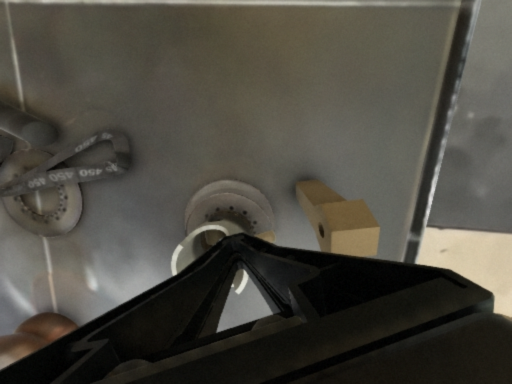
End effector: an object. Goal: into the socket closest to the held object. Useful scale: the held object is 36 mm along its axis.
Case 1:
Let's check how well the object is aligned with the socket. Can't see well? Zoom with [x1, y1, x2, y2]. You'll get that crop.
[250, 160, 360, 270]
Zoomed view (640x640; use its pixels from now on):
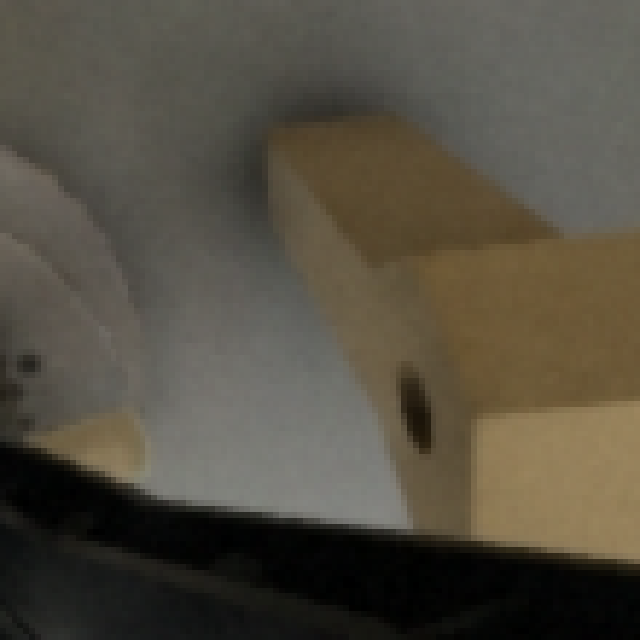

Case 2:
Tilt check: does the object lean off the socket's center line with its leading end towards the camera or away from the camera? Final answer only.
Away

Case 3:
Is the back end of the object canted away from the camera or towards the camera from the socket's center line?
Towards

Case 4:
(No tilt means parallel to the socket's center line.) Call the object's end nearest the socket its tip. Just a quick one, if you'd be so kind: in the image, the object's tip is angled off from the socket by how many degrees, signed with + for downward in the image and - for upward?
-11°
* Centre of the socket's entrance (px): [414, 406]
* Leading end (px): [140, 441]
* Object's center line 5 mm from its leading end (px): [94, 456]
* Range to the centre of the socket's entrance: 10.1 cm
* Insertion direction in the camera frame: [0.99, -0.13, -0.08]
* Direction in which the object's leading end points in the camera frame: [0.95, -0.24, 0.21]
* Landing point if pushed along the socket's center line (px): [416, 412]
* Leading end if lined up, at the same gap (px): [139, 434]
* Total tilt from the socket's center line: 18 deg
